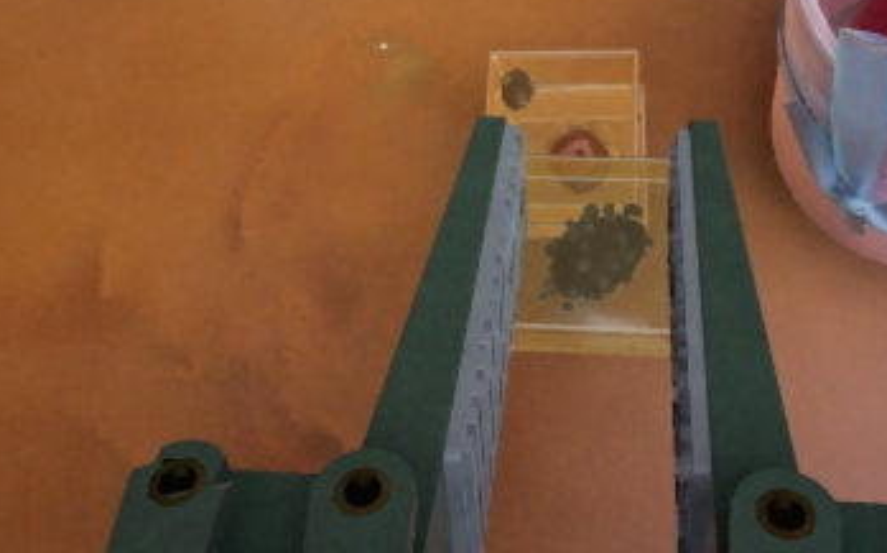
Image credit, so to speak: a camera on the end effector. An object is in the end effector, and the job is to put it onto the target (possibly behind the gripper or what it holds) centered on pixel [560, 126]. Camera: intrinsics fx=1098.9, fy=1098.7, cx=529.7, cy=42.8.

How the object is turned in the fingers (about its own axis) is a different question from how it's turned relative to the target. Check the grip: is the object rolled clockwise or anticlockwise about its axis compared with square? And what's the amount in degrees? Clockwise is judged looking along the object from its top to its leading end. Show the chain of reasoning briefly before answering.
Across its leading end, its midline runs from (514, 260) to (680, 266)
Square in the fingers, that would run from (514, 260) to (680, 266)
So it's rolled about 0°
So: 0°
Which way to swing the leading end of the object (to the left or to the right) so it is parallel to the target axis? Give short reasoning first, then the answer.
Leading end at (597, 263)
10 mm back along its center line: (595, 249)
If it were straight, that would be at (592, 250)
The difference has a component of 3.4 px to the right
At about 5.9 px/mm, that's 3.4 / 5.9 = 0.6 mm
Its top leans asin(0.6 / 10) = 3° that way, so its leading end points to the left
So: Right
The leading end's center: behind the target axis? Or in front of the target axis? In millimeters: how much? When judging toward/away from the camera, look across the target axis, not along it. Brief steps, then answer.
Leading end at (597, 263), target at (560, 126)
Gap along the axis ≈ 2.0 mm
Pushed straight on, it lands at (598, 265)
Its miss has a component of 144.0 px toward the viewer
Scale that way ≈ 5.25 px/mm
Offset = 144.0 / 5.25 = 27.4 mm
So: 27.4 mm in front
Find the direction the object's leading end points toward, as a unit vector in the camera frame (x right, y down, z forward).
[0.08, 0.42, 0.90]
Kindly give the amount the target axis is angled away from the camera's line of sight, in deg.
20
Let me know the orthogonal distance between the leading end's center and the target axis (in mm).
27.5
